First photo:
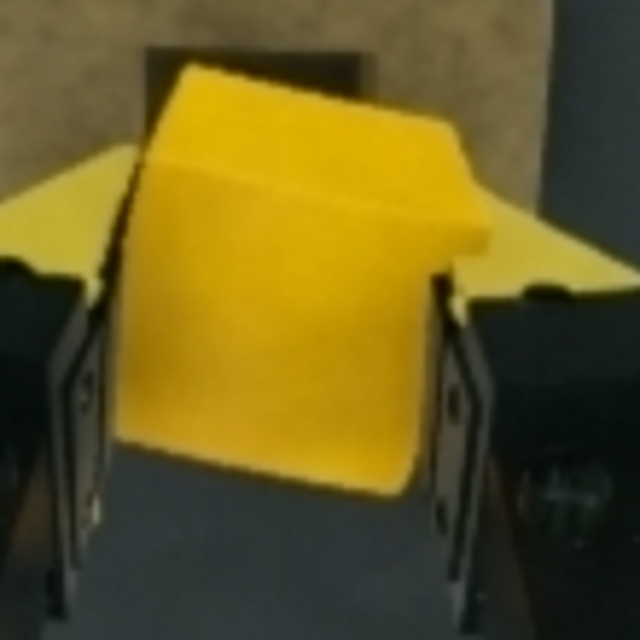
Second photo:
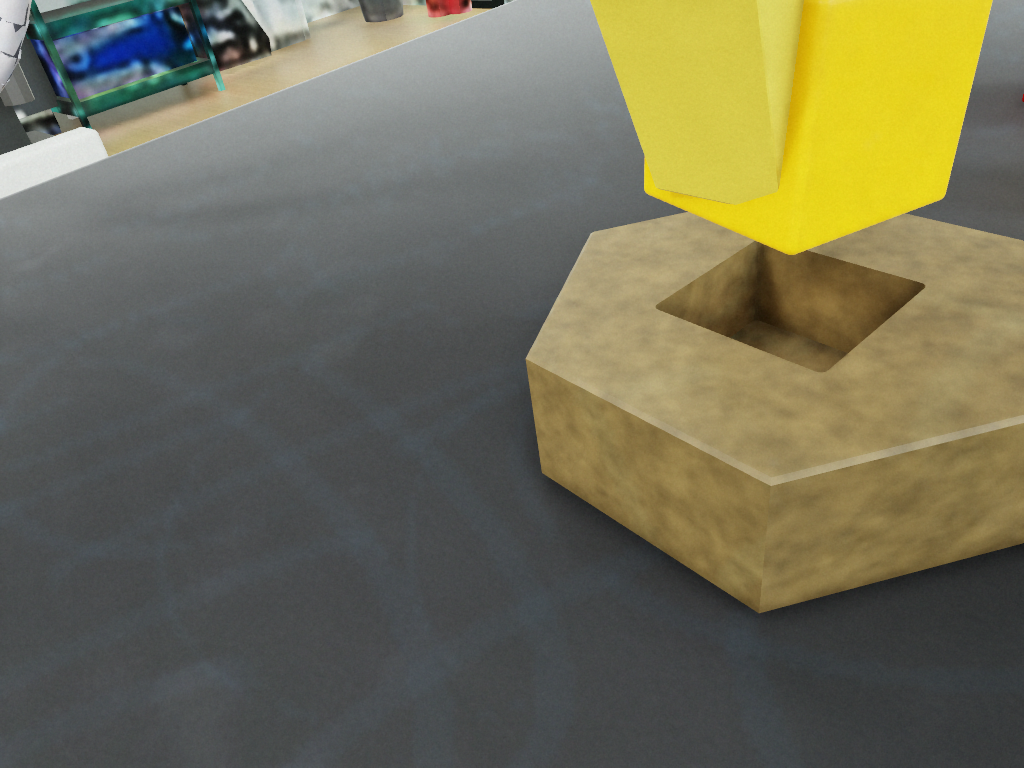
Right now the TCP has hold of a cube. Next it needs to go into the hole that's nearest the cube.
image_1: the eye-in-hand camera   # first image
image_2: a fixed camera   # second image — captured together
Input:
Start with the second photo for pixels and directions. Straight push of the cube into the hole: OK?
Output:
No. Swing the cube's rear end 2° left and 3° towards the camera, pivoting on its leading end. Turn it 11° counterclockwise, as seen from its rear end. Move the cube 1.4 mm right and 3.6 mm away from the camera. Then slide it straight in.
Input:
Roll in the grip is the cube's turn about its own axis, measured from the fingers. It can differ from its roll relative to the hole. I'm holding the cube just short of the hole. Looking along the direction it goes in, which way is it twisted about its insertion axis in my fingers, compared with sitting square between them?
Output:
Clockwise
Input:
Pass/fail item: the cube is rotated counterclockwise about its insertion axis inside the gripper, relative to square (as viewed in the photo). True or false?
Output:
False
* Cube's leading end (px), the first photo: (287, 215)
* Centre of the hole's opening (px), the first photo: (251, 162)
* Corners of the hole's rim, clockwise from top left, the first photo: (133, 44), (377, 51), (364, 268), (130, 262)
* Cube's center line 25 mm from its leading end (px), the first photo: (282, 318)
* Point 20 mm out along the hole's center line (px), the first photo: (253, 224)
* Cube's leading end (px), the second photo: (786, 197)
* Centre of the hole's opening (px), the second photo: (787, 296)
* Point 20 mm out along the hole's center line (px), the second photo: (798, 179)
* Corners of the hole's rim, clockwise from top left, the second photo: (652, 307), (760, 237), (928, 284), (823, 374)
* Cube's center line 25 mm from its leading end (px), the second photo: (810, 9)
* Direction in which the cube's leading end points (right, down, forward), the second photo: [0.08, 0.83, 0.56]
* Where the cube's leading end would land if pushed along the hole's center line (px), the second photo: (777, 307)
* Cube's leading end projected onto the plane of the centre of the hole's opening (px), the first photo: (281, 159)
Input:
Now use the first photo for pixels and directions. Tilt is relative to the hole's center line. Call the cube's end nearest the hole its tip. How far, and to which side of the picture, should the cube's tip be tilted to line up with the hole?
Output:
4° to the left
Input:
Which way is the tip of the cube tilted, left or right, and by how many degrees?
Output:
Right, 4 degrees
